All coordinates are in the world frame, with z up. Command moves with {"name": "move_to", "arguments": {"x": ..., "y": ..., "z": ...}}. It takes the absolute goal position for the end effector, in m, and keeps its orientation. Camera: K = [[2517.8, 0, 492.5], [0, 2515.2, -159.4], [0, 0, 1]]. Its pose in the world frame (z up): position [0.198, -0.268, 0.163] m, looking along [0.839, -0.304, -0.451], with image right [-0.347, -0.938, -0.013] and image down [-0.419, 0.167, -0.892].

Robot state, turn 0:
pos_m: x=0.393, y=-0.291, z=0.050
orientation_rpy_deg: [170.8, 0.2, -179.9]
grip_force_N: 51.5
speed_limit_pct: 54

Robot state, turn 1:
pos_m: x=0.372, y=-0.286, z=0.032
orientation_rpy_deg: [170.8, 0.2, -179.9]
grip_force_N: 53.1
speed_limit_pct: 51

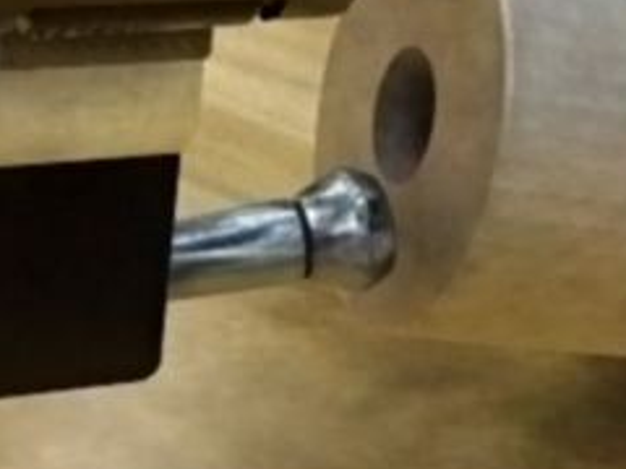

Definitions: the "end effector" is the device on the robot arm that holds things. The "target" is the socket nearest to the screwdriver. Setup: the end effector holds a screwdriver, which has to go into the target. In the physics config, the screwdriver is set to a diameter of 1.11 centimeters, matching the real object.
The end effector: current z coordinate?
0.032
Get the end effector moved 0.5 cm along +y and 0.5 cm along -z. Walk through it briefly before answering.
Now at x=0.372, y=-0.286, z=0.032
Move by x=0.000, y=0.005, z=-0.005
x: 0.372 + 0.000 = 0.372
y: -0.286 + 0.005 = -0.281
z: 0.032 - 0.005 = 0.027
So: {"name": "move_to", "arguments": {"x": 0.372, "y": -0.281, "z": 0.027}}
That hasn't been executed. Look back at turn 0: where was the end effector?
x=0.393, y=-0.291, z=0.050
